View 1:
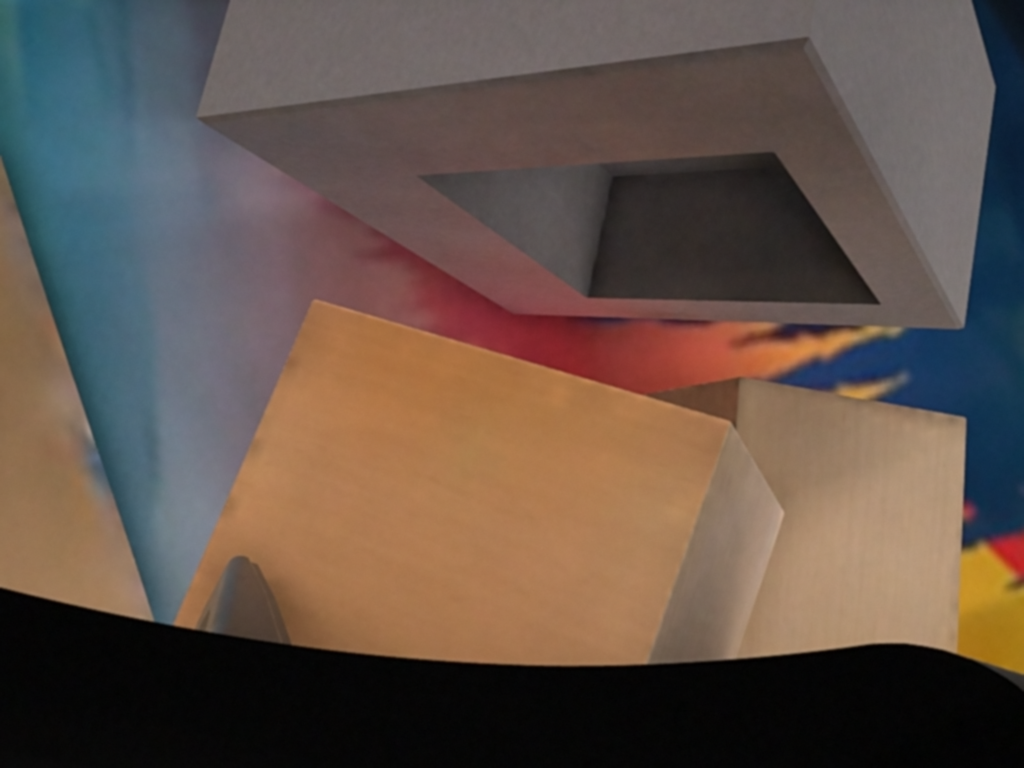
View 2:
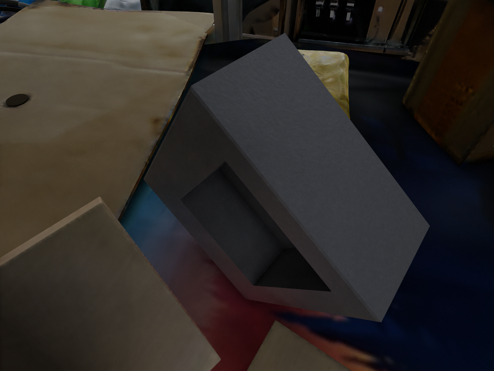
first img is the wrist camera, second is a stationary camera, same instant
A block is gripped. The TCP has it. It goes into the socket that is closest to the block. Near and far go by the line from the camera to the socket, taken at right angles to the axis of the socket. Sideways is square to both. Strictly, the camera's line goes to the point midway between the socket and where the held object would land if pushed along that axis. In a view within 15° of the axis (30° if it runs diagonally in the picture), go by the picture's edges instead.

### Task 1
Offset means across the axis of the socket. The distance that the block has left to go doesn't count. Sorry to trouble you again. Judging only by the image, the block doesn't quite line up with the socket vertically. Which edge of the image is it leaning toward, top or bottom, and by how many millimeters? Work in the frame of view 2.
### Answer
Top, 18.0 mm
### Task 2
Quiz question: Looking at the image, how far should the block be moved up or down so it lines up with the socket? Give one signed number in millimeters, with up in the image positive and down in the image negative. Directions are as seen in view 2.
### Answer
-18.0 mm
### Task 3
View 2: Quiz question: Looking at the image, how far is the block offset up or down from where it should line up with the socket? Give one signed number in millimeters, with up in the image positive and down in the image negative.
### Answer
+18.0 mm
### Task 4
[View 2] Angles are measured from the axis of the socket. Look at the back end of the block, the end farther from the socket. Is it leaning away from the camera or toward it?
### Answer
Away
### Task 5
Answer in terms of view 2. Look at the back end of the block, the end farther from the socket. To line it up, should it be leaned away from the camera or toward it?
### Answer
Toward it
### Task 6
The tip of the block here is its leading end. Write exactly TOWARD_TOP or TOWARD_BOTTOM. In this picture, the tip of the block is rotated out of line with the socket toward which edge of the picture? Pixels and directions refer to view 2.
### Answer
TOWARD_BOTTOM
